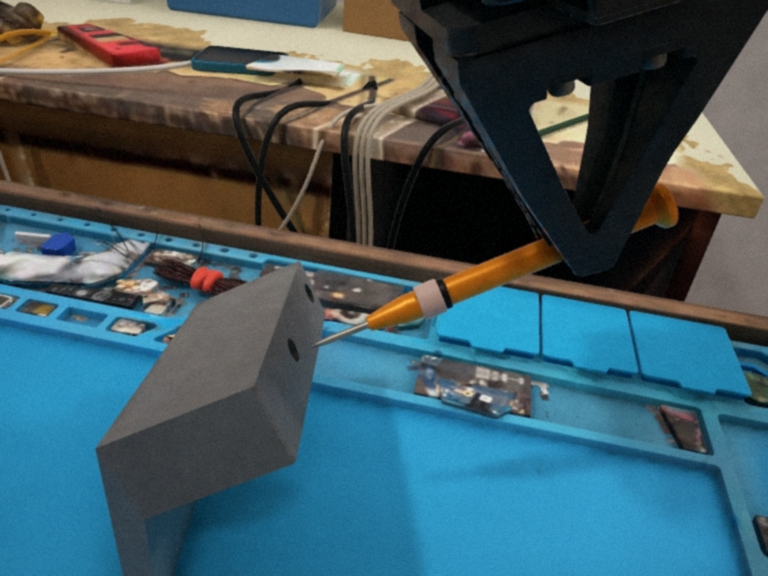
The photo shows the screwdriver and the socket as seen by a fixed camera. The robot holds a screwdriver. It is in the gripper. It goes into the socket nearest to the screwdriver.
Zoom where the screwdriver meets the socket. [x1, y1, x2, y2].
[250, 250, 420, 420]
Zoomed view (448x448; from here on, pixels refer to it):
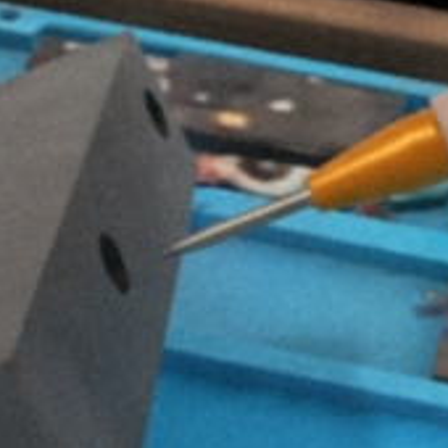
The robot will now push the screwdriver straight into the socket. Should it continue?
No. Tilt the screwdriver's rear end 6 degrees toward the camera, pivoting on its leading end. Move the screwdriver 1 mm up in the image and 3 mm toward the camera. Then slide it straight in.
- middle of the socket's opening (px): [114, 263]
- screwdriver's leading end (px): [163, 255]
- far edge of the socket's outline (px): [123, 260]
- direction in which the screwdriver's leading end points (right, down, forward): [-0.93, 0.38, 0.04]
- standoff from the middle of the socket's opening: 5 mm
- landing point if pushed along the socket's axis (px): [125, 270]
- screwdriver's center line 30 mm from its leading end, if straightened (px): [410, 157]
